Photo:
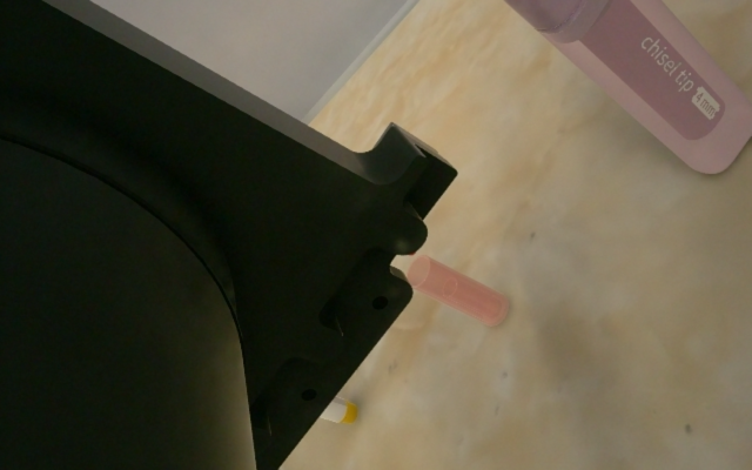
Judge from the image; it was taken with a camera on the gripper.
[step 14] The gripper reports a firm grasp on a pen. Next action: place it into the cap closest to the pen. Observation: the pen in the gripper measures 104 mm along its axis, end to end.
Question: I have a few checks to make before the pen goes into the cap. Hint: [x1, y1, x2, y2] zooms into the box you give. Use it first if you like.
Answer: [370, 190, 490, 310]
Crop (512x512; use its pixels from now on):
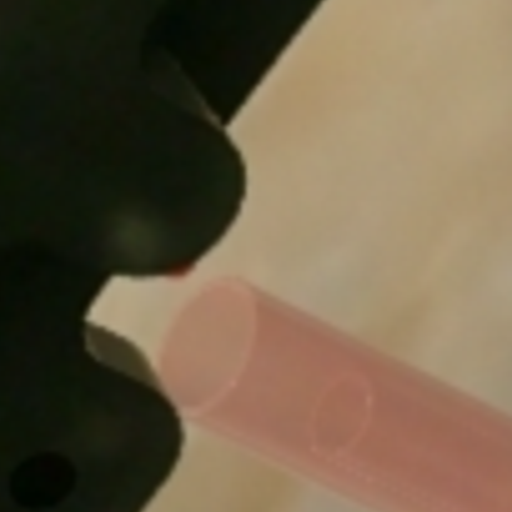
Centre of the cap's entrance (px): x=204, y=346
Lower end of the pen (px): x=192, y=269
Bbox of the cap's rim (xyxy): [160, 285, 249, 407]
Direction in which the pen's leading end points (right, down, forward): [0.78, 0.39, 0.49]
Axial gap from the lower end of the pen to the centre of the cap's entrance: 5.5 mm
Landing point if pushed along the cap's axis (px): x=242, y=294
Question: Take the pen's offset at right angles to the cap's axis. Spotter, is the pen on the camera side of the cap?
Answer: Yes
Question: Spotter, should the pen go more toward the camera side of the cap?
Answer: No
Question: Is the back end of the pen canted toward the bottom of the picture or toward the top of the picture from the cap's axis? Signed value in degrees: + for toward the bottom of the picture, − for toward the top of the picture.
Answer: 0
